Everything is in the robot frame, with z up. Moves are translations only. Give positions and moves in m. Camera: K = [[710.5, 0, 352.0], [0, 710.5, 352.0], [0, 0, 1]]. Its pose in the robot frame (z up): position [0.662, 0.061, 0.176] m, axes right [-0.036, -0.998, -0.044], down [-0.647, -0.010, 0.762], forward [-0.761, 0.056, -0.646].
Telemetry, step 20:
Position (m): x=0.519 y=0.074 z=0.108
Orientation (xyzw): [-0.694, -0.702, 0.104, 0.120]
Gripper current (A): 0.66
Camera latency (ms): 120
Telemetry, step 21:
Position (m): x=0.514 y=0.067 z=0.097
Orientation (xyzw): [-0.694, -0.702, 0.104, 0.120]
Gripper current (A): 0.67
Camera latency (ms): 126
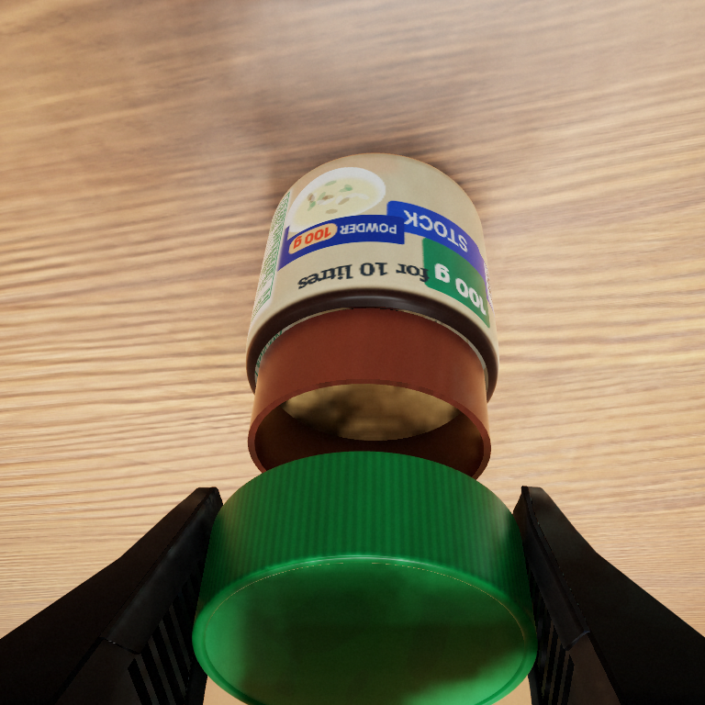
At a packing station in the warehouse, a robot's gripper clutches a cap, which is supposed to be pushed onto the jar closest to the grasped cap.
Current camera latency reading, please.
126 ms
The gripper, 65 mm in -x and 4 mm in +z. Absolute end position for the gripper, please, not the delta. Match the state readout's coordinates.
x=0.449 y=0.067 z=0.101
